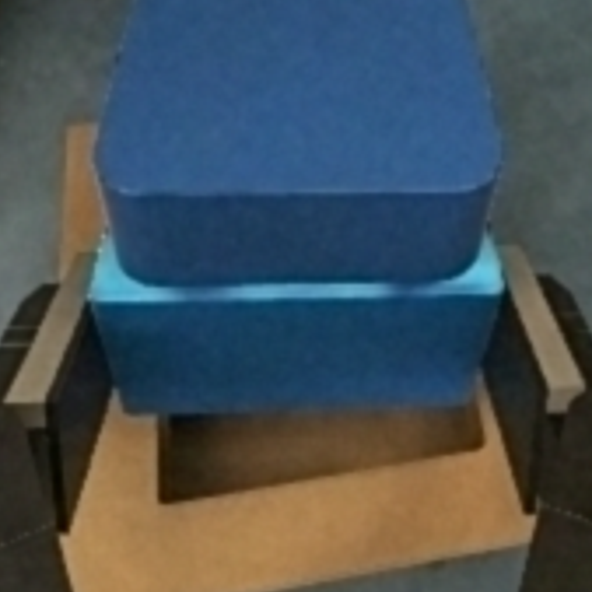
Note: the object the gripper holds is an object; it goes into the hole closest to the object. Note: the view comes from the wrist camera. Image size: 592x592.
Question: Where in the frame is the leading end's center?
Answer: (300, 256)
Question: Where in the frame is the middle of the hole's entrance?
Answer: (307, 304)
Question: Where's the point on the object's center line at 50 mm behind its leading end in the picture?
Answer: (301, 87)
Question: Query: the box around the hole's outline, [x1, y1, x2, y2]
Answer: [154, 149, 488, 506]
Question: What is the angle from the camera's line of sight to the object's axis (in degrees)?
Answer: 34°
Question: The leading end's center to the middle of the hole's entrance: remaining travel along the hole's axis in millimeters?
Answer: Hard to tell when looking along the axis: roughly 0 to 18 mm. A look from the side would help.
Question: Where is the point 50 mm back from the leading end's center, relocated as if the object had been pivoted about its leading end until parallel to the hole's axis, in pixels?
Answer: (294, 159)
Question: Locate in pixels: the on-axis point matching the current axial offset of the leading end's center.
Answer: (306, 288)
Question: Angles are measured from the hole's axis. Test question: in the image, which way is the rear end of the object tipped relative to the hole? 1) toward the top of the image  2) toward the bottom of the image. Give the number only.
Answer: 1
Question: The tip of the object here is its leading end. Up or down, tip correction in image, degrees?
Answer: Up 16°
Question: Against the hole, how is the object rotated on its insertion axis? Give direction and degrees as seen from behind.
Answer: Clockwise 6°
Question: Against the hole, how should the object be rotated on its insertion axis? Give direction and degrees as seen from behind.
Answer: Anticlockwise 6°
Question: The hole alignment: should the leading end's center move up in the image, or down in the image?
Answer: Down
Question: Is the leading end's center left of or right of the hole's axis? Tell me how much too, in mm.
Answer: Left, 1.6 mm
